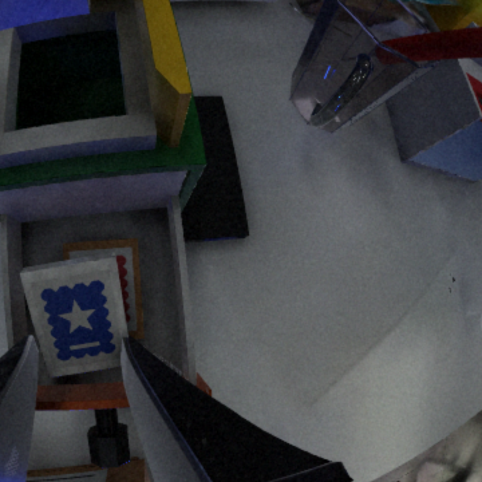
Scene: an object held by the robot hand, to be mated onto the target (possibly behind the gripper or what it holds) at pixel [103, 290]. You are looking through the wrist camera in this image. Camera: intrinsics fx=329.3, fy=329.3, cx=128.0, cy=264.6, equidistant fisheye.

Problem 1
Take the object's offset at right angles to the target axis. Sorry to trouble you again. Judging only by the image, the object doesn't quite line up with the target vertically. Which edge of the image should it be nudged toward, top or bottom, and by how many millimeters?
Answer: Top, 9.1 mm
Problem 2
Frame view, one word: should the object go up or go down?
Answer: up
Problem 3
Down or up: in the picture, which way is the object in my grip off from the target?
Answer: down
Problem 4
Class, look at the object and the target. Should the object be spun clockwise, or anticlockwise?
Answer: clockwise
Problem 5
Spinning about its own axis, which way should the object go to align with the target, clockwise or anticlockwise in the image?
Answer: It should go clockwise.
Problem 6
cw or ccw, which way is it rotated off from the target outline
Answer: ccw
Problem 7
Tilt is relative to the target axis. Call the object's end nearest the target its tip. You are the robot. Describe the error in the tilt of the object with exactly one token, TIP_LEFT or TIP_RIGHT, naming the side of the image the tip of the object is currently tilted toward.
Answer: TIP_LEFT
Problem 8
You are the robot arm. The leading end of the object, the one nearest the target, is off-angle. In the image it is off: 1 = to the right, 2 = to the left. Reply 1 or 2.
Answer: 2
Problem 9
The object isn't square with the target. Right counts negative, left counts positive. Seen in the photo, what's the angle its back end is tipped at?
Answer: -9°
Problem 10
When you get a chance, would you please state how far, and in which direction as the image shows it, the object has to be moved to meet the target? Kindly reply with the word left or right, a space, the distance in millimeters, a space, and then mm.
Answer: right 6.5 mm
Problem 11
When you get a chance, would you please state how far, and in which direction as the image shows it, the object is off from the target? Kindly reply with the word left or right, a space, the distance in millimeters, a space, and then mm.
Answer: left 6.5 mm
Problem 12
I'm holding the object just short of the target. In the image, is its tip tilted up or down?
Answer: Up
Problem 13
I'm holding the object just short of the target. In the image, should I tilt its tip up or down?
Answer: Down
